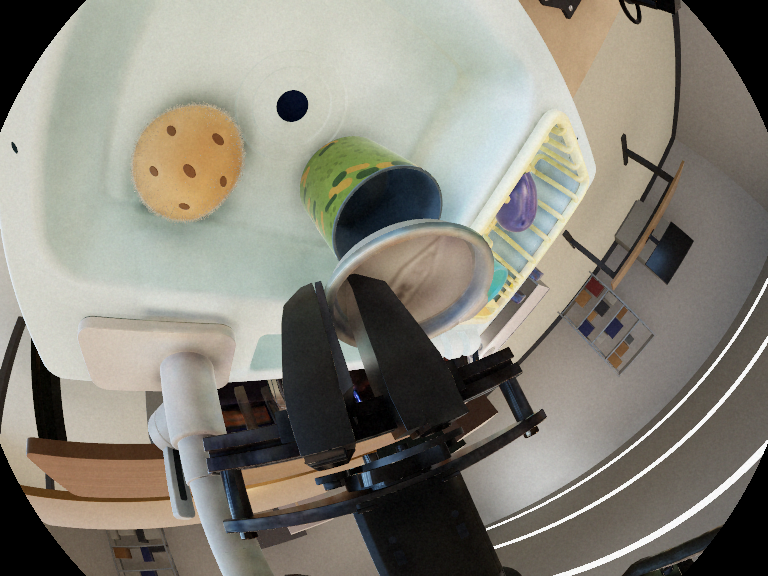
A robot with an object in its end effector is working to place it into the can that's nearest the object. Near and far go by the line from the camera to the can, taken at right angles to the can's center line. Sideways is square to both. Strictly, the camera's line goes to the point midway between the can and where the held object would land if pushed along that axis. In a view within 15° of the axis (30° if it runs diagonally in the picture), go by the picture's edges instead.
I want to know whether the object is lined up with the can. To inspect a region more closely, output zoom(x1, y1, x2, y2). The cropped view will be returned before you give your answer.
zoom(160, 90, 540, 470)
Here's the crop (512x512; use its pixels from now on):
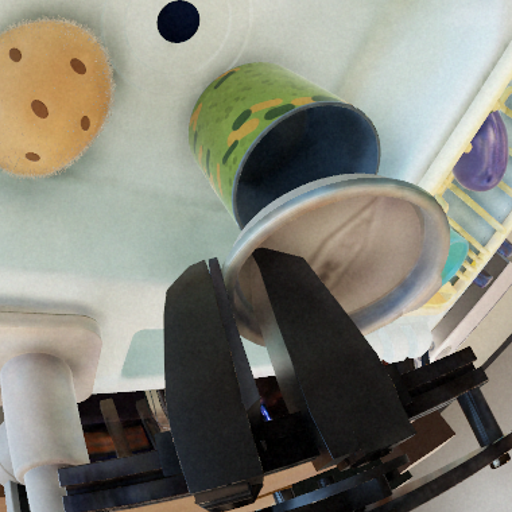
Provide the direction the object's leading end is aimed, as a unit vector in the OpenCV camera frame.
[-0.27, -0.72, 0.63]
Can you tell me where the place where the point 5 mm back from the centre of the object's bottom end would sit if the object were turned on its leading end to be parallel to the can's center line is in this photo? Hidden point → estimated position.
(343, 272)
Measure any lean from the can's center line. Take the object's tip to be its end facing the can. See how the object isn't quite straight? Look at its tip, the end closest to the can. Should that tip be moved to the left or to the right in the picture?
Left
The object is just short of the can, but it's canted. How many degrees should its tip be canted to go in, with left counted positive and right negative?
+12°
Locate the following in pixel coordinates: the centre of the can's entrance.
(313, 182)
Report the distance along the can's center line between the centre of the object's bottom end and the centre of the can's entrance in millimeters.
40 mm
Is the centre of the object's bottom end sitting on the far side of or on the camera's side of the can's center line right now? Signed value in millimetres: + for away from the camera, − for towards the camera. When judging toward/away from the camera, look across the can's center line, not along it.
-12
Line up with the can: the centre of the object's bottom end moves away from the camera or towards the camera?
Away
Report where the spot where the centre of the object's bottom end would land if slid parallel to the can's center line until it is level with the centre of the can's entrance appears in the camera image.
(271, 188)
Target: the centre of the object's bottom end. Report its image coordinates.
(333, 260)
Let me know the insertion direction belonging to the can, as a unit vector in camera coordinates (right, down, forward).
[-0.49, -0.64, 0.60]
